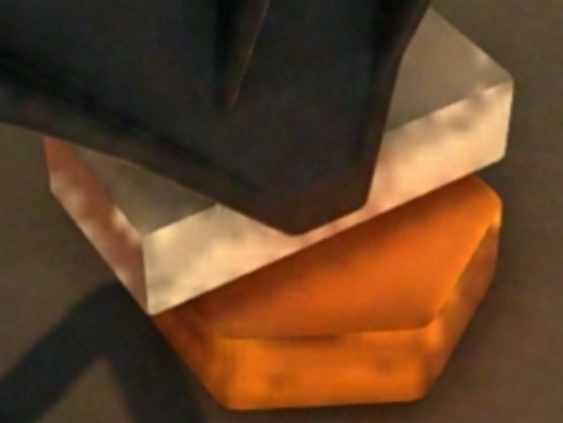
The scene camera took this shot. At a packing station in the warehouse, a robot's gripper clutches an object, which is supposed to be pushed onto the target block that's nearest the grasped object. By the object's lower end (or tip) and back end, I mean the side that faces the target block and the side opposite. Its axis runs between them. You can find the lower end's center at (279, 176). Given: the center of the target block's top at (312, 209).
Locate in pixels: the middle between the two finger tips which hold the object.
(266, 160)

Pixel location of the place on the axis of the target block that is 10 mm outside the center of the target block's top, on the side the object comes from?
(312, 155)

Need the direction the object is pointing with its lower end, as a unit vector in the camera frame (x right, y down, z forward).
[0.02, 0.70, 0.71]

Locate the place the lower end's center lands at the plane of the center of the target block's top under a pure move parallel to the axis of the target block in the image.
(280, 192)

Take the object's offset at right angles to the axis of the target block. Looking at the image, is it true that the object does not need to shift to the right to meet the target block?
No

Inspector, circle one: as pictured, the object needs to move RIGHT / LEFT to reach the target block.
Right

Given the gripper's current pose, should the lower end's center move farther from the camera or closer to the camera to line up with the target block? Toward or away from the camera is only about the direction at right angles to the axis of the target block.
Closer

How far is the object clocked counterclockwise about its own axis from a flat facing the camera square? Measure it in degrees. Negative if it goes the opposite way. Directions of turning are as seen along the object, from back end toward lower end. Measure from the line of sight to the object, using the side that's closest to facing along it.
32

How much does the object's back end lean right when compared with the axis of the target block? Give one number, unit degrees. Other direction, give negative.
1
